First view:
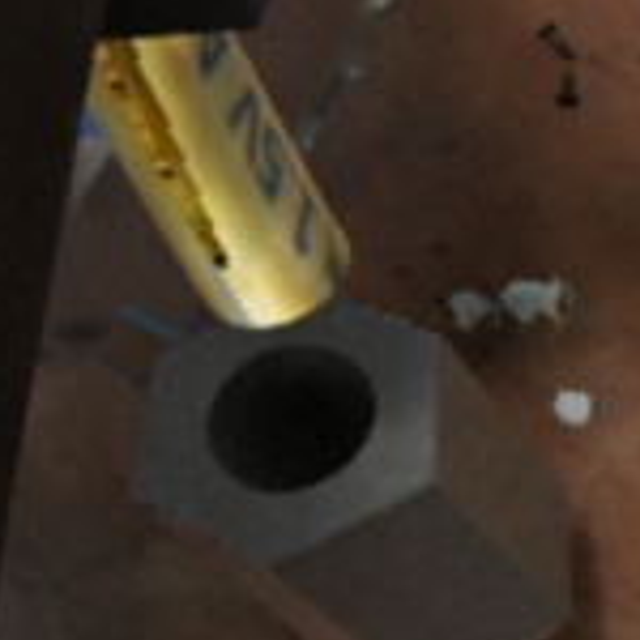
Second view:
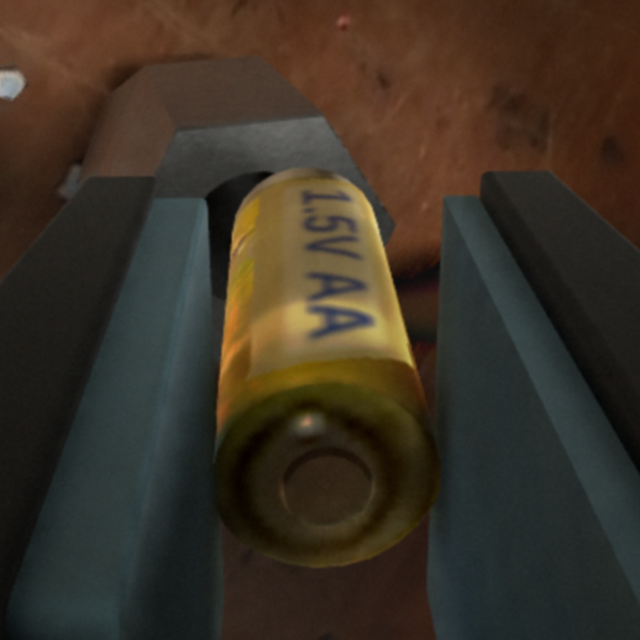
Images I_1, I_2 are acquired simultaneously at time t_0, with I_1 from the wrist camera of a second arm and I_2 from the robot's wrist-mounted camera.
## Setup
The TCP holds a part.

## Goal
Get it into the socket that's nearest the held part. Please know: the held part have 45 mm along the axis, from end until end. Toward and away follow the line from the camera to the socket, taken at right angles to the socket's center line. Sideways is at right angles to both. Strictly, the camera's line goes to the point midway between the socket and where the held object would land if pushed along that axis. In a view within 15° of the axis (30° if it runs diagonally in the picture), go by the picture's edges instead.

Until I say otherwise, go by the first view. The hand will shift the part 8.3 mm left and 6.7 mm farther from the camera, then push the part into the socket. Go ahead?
No. Tilt the part's rear end 6 degrees left and 9 degrees closer to the camera, pivoting on its leading end. Then make that move, and slide it straight in.
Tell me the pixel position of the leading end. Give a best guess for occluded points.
(273,275)
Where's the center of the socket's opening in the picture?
(285,417)
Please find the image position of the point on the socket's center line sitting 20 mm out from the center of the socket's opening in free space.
(200,325)
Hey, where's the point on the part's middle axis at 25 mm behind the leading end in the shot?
(159,75)
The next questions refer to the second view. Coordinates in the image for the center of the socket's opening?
(259,244)
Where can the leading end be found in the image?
(305,234)
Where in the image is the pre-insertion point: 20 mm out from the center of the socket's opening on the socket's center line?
(292,303)
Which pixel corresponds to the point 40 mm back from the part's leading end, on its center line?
(324,446)
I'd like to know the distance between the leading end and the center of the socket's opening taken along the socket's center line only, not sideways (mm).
28.2 mm
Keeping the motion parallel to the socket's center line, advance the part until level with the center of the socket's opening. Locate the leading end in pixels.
(254,161)
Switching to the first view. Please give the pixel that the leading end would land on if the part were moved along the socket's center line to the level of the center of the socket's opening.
(388,411)
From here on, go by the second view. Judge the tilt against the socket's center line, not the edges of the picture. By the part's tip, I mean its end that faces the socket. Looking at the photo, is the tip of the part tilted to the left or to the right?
To the right.
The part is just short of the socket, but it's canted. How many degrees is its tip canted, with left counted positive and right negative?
-10°
